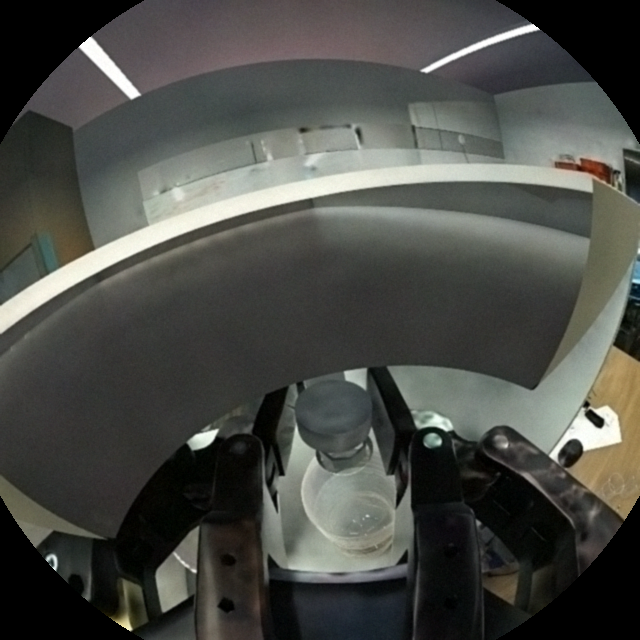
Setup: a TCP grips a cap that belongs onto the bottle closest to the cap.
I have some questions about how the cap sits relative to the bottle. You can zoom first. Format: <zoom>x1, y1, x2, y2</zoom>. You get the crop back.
<zoom>250, 350, 400, 500</zoom>
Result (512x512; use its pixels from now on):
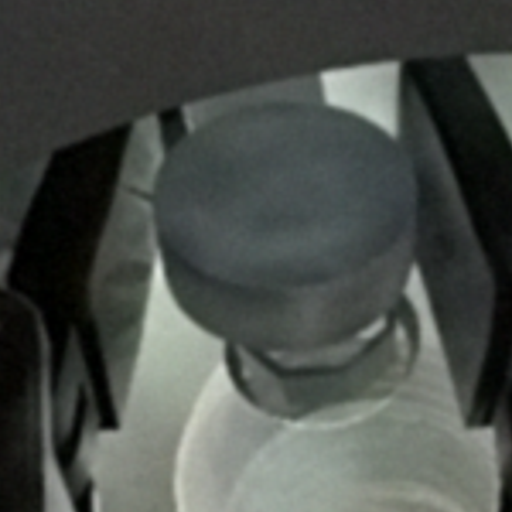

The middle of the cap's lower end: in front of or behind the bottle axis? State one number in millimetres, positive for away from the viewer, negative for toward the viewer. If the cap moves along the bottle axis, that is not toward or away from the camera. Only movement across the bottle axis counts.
-5.1

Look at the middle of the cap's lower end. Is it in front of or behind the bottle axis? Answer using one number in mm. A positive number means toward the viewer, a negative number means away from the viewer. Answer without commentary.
5.1

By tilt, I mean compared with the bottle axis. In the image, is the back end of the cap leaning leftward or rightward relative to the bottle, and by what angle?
Rightward, 6.5°

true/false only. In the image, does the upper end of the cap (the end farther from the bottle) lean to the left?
false

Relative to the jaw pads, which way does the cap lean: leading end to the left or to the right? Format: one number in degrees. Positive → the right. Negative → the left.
1.6

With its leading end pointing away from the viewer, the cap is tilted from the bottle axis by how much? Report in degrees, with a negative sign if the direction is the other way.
-0.8
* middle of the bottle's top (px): [313, 308]
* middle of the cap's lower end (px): [287, 251]
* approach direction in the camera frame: [0.19, 0.87, 0.46]
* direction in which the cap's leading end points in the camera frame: [0.08, 0.90, 0.44]
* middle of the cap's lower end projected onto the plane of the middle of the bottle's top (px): [310, 342]
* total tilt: 6.5°
